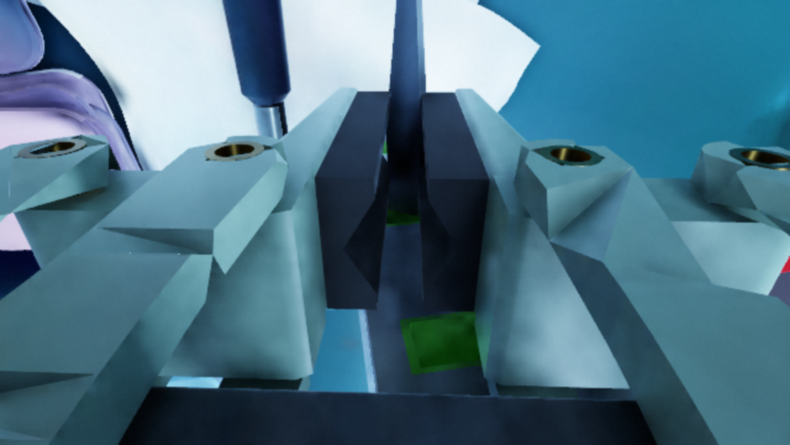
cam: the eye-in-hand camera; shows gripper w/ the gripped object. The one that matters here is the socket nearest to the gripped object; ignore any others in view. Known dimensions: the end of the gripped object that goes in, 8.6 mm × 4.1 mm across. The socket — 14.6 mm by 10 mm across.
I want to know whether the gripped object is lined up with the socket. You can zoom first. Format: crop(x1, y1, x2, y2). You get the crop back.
crop(320, 80, 510, 270)
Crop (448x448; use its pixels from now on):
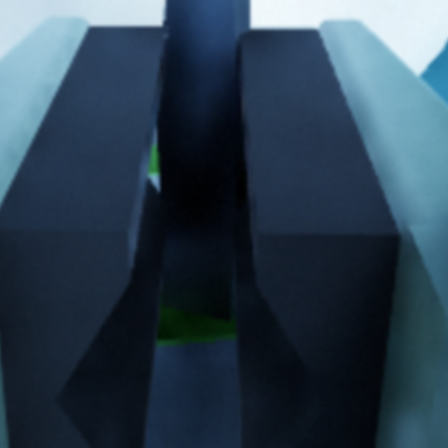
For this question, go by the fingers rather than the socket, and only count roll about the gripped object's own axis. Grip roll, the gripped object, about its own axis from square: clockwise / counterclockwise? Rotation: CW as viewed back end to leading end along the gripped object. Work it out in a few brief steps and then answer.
Across its leading end, its midline runs from (171, 299) to (238, 315)
Square in the fingers, that would run from (167, 306) to (242, 307)
So it's rolled about 26° clockwise
Answer: Clockwise
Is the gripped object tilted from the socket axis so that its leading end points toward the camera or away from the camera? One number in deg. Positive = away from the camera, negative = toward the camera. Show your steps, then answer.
Leading end at (204, 307)
30 mm back along its center line: (208, 20)
If it were straight, that would be at (207, 26)
The difference has a component of 7.1 px away from the camera
At about 2.91 px/mm, that's 7.1 / 2.91 = 2.4 mm
Its back end leans asin(2.4 / 30) = 5° that way, so its leading end points toward the camera
Answer: -5
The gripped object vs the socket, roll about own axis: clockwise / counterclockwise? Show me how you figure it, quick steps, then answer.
Across its leading end, its midline runs from (171, 299) to (238, 315)
Matched to the socket, that would run from (167, 310) to (241, 304)
So it's rolled about 37° clockwise
Answer: Clockwise
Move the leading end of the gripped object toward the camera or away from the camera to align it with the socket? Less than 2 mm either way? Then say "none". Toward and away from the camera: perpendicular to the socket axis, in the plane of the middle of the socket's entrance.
none
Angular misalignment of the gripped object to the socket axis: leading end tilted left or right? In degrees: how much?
0 degrees
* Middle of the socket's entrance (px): (209, 311)
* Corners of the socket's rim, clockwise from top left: (137, 294), (263, 283), (285, 329), (149, 341)
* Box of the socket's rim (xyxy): [137, 283, 285, 341]
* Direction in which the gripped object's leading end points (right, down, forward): [0.00, 0.89, 0.46]
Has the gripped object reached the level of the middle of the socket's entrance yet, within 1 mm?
Yes
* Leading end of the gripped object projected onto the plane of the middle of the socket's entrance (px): (204, 312)
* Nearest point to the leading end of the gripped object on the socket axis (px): (209, 305)
